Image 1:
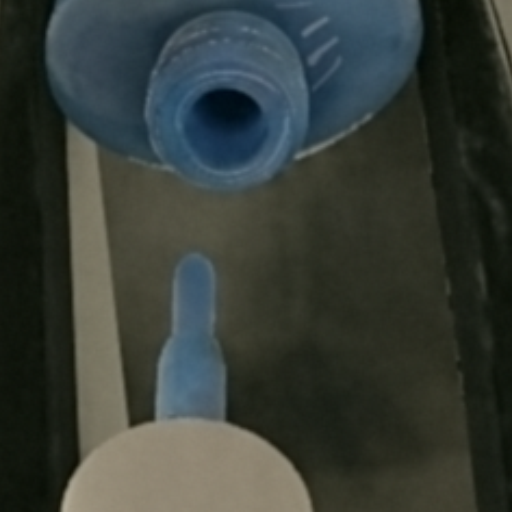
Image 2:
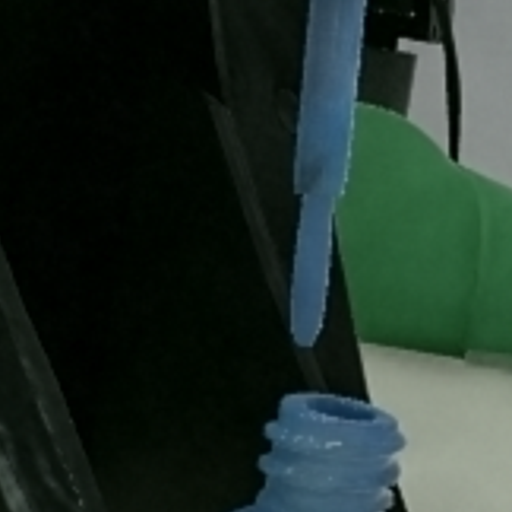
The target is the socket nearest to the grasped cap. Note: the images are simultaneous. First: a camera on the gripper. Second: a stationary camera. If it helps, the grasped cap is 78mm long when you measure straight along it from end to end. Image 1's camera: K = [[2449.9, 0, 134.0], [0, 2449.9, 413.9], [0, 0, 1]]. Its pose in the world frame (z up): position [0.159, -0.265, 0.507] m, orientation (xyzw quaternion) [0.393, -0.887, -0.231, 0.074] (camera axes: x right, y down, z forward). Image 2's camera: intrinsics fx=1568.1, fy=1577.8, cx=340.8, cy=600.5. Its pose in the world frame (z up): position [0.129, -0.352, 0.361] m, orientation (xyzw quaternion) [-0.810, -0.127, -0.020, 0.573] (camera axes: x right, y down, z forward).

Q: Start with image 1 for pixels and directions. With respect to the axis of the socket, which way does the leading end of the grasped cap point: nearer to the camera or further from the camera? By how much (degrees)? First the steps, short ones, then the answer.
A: If it were straight, the grasped cap would be seen about 24° from end-on
It's seen about 30° from end-on
Its rear end leans 30 - 24 = 6° further from the camera, so its leading end points nearer to the camera
Answer: 6° nearer

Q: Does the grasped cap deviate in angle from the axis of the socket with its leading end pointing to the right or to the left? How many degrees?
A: 1° left

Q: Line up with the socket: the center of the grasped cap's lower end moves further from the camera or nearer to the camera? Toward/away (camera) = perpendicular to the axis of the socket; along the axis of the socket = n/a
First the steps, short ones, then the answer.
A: Image 1: leading end at [195, 261], socket at [225, 128]
Image 2: leading end at [303, 344], socket at [340, 409]
Let g be the gap along the axis, d the offset away from image 1's camera, and s the offset to the right in image 1
s ≈ -1.8 mm
In image 1 it looks 10.4 mm out along the axis: 0.36 g + 0.93 d + 0.01 s = 10.4
In image 2 it looks 5.3 mm out along the axis: 0.97 g + 0.18 d - 0.14 s = 5.3
Solving: g = 3.4 mm, d = 9.9 mm
Answer: nearer
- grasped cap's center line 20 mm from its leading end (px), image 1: [190, 402]
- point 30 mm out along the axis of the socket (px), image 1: [217, 292]
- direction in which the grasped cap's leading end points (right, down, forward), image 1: [0.04, -0.56, 0.83]
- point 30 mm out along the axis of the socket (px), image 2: [405, 56]
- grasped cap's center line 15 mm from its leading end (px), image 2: [320, 179]
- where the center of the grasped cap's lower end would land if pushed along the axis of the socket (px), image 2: [297, 379]
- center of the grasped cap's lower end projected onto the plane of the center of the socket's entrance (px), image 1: [196, 243]
